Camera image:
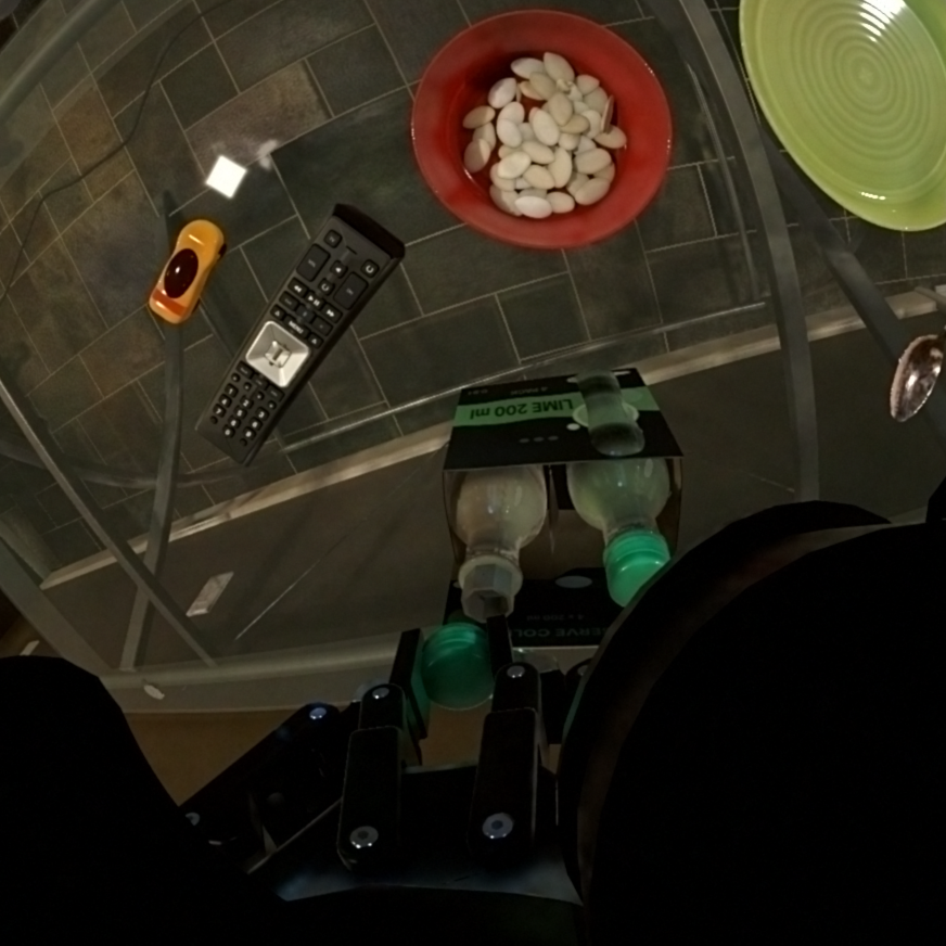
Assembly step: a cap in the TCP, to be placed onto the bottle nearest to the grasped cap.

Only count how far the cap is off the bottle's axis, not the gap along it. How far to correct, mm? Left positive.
-7.8 mm

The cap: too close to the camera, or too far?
Too close

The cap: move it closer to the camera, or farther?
Farther

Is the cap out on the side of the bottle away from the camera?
No

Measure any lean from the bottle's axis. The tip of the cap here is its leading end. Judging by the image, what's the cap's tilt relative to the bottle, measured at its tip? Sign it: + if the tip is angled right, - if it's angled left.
-5°

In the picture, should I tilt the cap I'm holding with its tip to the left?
No

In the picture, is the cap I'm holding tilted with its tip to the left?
Yes

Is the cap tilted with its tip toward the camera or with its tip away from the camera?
It's tilted 17° with its tip away from the camera.
